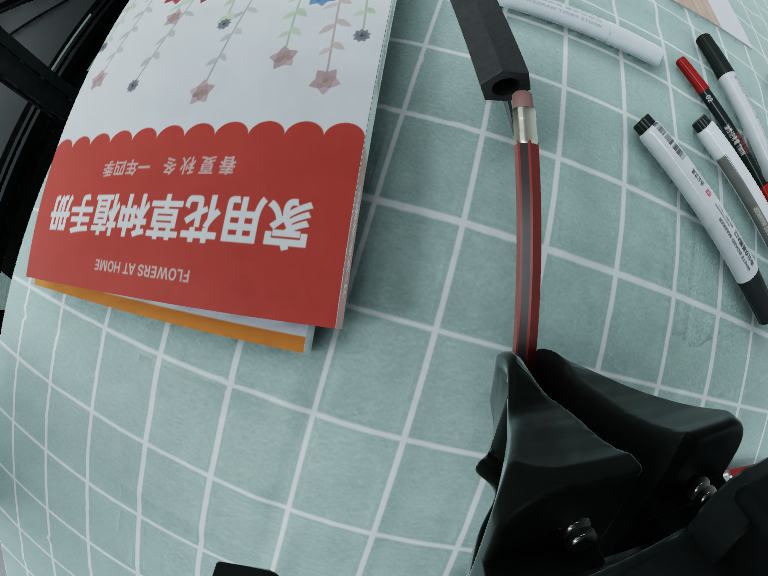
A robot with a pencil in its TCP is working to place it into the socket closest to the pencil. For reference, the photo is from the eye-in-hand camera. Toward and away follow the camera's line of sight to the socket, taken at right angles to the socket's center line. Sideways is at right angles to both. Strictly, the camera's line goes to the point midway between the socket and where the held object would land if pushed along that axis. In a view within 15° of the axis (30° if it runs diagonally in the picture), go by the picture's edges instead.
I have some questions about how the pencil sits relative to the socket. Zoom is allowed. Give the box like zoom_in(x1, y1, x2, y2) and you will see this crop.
zoom_in(440, 50, 580, 190)
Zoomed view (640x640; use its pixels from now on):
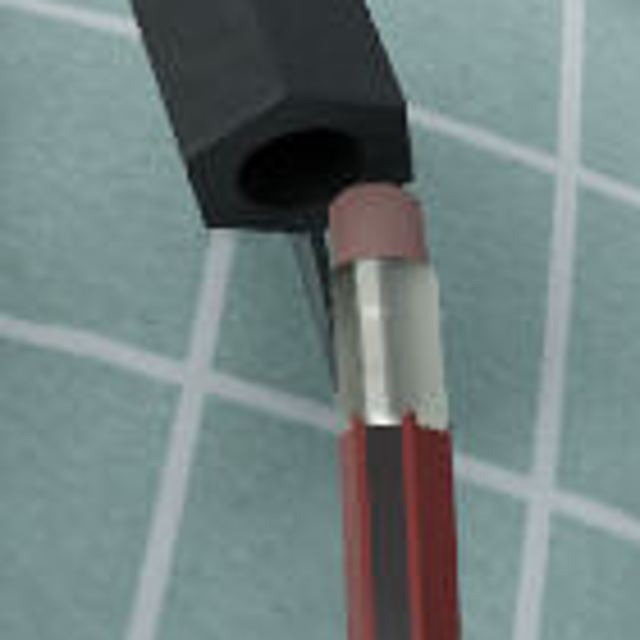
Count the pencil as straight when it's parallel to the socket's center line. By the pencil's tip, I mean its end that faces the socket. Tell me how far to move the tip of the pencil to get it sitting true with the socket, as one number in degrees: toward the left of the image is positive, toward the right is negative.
13°
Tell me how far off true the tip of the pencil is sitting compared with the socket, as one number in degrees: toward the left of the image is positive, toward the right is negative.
-13°
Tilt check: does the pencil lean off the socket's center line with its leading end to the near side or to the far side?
Near side
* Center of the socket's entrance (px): x=303, y=169
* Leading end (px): x=375, y=197
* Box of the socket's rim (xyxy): [236, 127, 369, 209]
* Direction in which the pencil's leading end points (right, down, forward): [-0.01, -0.99, -0.12]
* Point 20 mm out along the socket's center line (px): x=379, y=406
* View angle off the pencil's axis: 67°
